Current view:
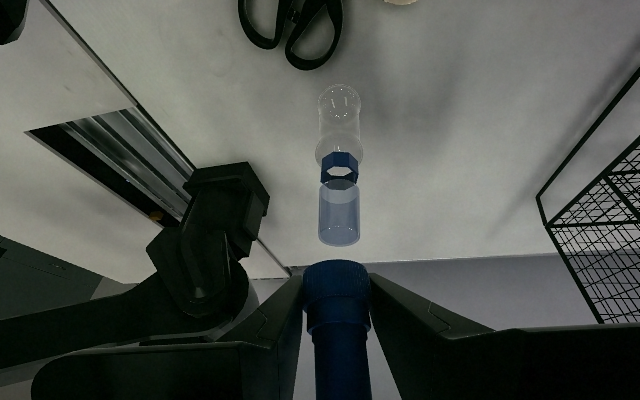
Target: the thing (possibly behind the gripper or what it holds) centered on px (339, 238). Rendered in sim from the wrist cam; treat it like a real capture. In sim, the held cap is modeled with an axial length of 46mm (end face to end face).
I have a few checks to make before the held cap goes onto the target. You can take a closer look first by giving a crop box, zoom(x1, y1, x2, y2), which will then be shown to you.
zoom(170, 100, 470, 400)
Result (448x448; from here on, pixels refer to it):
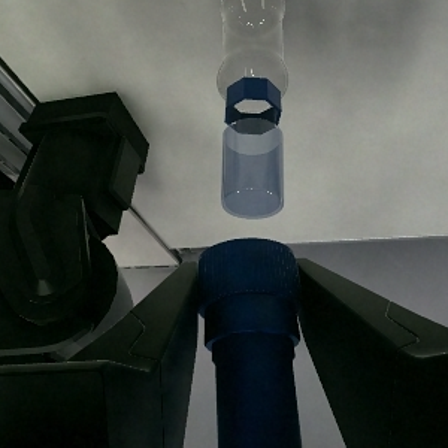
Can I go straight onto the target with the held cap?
No. Swing the held cap's back end 5 degrees to the left and 5 degrees away from the viewer, pivoting on its leading end. Shift the held cap 2 mm to the right and 3 mm away from the viewer. Then slide it straight on.
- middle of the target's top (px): x=252, y=206
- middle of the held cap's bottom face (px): x=246, y=261
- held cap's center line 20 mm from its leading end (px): x=251, y=336
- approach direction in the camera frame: [0.05, -0.80, 0.60]
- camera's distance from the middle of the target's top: 12.1 cm
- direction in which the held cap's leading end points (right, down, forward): [-0.03, -0.74, 0.67]
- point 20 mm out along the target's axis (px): x=252, y=267
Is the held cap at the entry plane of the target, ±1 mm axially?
no
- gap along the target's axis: 19 mm
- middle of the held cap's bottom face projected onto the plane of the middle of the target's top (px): x=246, y=201
